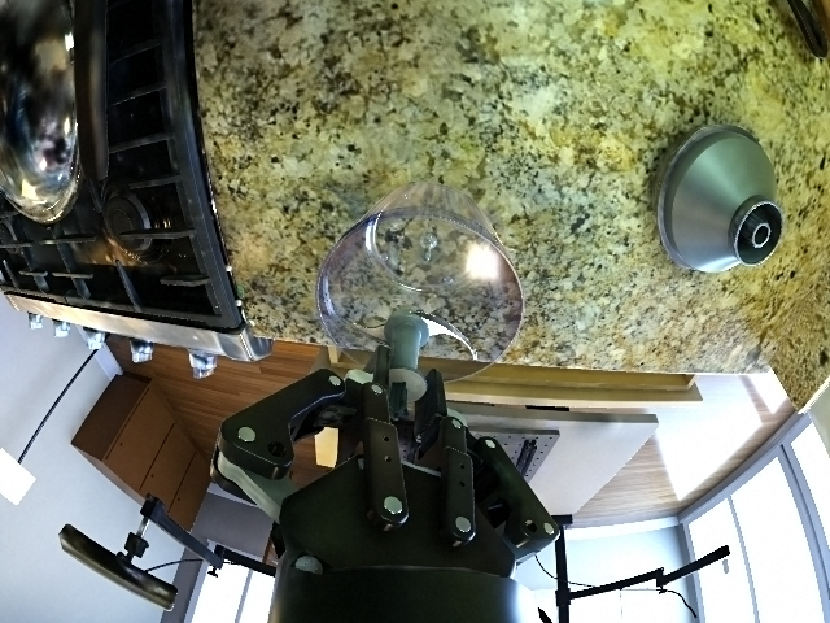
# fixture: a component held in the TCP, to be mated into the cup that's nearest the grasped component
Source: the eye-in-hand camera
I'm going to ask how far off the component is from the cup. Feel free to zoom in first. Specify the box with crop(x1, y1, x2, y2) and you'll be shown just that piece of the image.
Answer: crop(210, 100, 650, 540)
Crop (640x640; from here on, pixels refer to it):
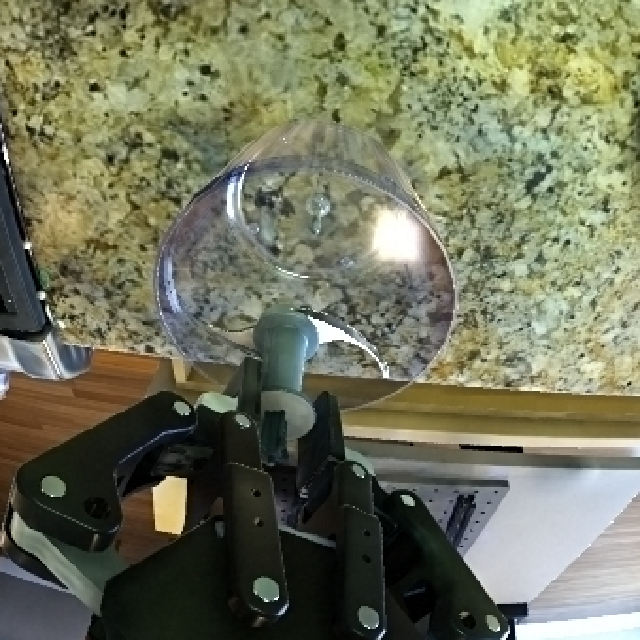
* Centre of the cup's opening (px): [302, 310]

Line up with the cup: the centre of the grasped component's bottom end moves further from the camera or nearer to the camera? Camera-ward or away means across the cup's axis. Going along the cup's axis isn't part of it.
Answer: Nearer
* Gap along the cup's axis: 2 mm

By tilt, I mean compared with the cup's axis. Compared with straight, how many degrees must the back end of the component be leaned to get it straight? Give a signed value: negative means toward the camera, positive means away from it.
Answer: +6°
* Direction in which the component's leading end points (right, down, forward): [0.04, -0.54, 0.84]
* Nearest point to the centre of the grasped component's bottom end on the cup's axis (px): [301, 313]
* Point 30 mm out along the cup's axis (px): [294, 358]
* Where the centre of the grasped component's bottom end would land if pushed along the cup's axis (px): [287, 324]
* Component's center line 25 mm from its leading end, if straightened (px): [280, 366]

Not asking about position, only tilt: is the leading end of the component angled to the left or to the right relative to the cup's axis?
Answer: Left

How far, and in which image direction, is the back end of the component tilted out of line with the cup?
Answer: 3° to the right

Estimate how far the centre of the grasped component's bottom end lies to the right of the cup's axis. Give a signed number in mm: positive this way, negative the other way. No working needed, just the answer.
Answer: -5

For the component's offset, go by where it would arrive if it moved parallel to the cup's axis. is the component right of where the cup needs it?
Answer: no
